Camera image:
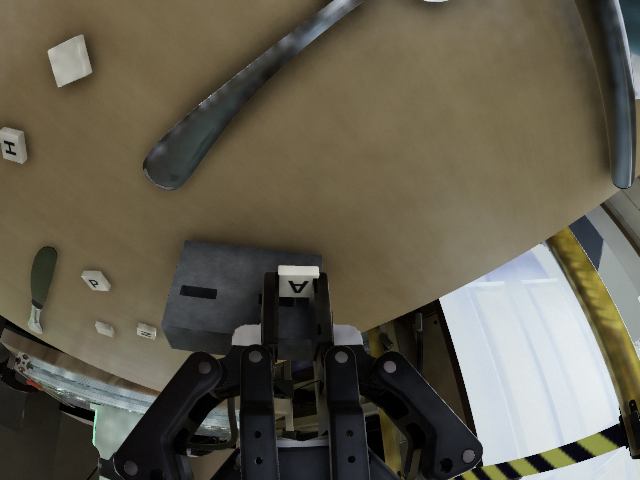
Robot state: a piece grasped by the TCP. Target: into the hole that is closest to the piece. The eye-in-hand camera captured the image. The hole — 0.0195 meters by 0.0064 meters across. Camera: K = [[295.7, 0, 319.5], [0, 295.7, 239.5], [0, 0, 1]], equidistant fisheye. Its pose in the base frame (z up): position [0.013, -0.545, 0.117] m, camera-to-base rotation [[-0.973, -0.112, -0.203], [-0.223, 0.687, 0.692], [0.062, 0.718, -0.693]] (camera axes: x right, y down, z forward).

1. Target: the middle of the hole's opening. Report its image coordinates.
(277, 300)
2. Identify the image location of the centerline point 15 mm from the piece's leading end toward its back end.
(298, 275)
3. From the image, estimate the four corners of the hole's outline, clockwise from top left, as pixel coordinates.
(258, 293), (295, 297), (295, 307), (257, 304)
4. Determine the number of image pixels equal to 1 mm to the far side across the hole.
1.6
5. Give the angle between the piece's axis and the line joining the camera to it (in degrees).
34 degrees
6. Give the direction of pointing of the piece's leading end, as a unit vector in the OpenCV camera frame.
[-0.11, 0.70, 0.71]
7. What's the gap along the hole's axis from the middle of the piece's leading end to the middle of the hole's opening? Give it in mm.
7 mm
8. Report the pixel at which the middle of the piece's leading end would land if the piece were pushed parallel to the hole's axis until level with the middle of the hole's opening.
(294, 300)
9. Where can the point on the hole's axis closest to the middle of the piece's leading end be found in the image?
(278, 293)
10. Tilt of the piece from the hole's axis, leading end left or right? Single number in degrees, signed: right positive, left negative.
6
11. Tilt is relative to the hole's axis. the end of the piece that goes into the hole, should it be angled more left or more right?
left
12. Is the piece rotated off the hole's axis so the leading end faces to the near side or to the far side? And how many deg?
Far side, 1 degree
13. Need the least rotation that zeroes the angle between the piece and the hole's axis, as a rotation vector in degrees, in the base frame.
[0, 0, -7]
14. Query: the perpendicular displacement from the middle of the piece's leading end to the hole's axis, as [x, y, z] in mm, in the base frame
[9.1, 0.0, 0.9]
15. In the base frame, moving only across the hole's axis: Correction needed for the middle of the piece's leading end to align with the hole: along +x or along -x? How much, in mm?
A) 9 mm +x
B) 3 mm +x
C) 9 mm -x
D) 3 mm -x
A
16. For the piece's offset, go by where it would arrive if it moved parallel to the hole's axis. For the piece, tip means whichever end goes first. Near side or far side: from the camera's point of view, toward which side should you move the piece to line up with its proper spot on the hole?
Near side
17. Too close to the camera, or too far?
Too far.
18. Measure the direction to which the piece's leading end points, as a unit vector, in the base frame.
[-0.11, 0.99, 0.00]
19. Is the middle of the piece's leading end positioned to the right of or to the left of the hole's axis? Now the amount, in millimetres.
Right, 9 mm
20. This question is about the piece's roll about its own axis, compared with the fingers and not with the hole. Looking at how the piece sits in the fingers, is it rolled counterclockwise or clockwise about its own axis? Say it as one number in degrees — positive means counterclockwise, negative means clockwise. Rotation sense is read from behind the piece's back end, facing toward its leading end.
0
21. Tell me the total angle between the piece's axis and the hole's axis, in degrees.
7 degrees
